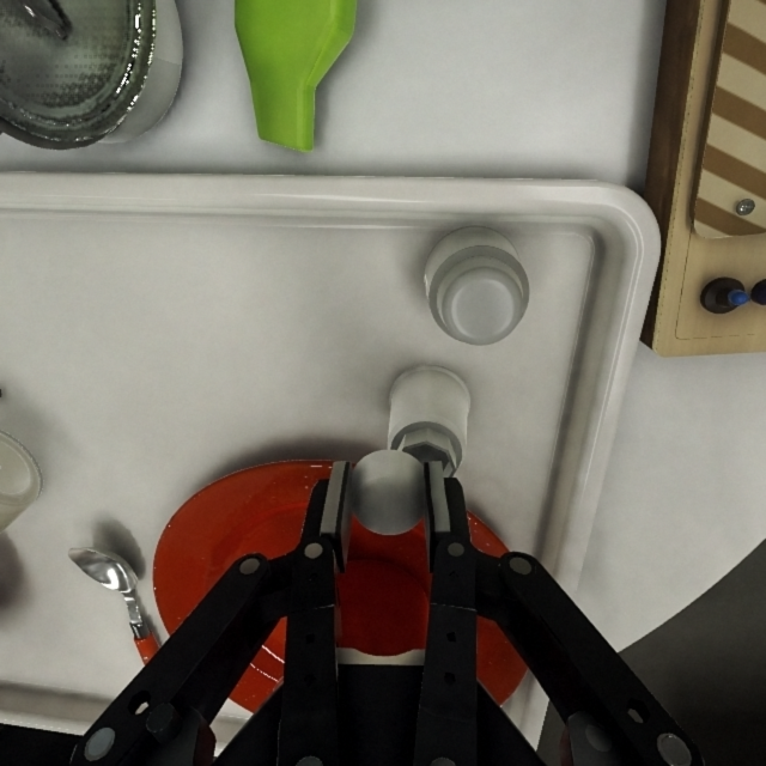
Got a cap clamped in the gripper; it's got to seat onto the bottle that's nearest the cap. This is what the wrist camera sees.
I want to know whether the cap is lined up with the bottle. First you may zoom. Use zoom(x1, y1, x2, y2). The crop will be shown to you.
zoom(280, 370, 510, 600)
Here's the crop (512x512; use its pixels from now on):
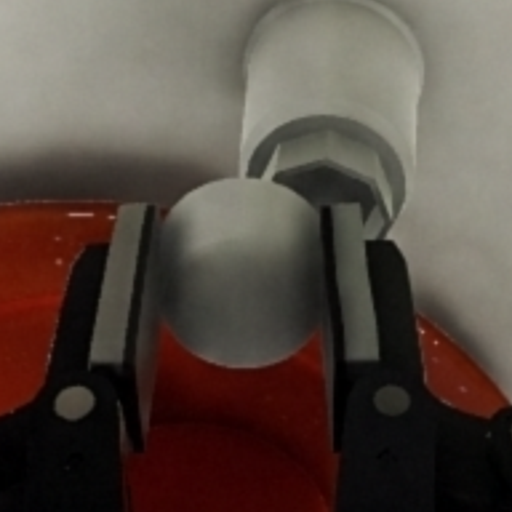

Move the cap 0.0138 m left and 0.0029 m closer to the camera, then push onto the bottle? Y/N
No. That move goes the wrong way. Tilt the cap's rear end 4.7° left and 2.9° farther from the camera, pivoting on its leading end. Shift the cap 0.0138 m right and 0.0029 m closer to the camera. Then push it straight on.
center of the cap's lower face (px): (243,255)
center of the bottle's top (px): (322,218)
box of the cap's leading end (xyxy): [156, 178, 331, 327]
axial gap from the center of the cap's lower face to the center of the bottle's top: 0.0109 m
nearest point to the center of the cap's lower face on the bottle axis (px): (320,252)
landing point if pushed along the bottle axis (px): (250,221)
